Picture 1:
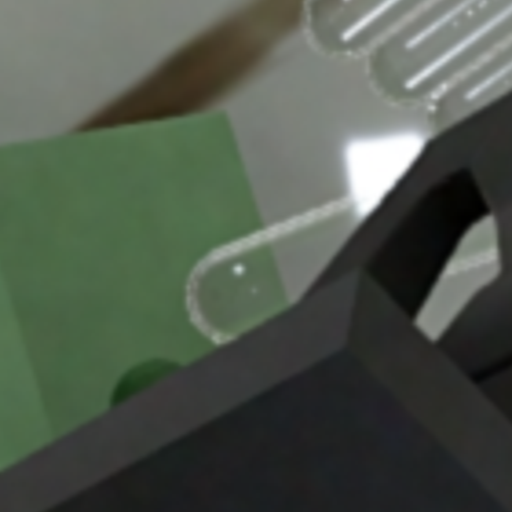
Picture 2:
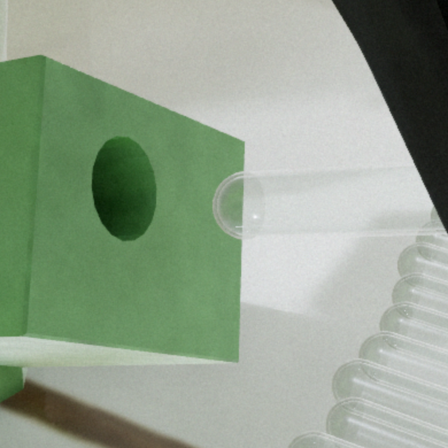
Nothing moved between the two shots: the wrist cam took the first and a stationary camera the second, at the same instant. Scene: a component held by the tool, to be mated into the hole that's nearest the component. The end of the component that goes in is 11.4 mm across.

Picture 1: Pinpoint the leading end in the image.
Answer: [203, 308]
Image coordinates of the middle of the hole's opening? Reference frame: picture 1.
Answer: [168, 430]
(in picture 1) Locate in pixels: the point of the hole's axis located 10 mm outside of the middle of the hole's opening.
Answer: [221, 410]
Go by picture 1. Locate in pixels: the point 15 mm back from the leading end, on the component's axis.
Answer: [293, 274]
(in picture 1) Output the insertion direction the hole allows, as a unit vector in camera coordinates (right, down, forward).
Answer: [-0.65, 0.28, 0.70]
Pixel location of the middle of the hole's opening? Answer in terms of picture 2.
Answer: [125, 188]
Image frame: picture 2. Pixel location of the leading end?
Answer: [218, 206]
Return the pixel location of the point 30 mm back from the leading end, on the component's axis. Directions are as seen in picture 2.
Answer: [379, 199]
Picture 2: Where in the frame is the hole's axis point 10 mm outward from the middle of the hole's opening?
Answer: [175, 182]
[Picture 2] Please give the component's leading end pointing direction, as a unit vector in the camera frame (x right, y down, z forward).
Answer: [-0.86, 0.06, 0.51]
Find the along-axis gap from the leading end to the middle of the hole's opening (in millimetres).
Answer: 10 mm
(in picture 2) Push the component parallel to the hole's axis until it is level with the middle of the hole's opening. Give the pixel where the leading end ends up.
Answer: [167, 211]
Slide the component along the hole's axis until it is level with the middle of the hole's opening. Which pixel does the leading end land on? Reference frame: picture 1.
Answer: [149, 331]
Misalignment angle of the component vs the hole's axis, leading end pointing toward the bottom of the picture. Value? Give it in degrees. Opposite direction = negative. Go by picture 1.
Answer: -1
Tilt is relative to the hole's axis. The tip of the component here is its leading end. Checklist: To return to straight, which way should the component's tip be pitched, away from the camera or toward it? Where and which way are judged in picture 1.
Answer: The tip should be pitched 3° away from the camera.
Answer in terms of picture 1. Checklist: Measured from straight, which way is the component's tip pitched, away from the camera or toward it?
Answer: The tip is pitched 3° toward the camera.
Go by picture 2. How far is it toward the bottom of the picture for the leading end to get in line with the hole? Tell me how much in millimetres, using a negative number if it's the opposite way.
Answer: -5
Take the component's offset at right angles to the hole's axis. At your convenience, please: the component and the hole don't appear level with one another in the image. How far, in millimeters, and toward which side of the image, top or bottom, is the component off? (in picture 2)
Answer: Toward the bottom, 5 mm
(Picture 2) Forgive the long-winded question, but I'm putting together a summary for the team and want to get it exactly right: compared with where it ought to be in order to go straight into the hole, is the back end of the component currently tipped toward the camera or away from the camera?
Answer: Toward
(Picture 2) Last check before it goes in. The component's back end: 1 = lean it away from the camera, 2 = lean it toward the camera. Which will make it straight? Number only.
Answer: 1
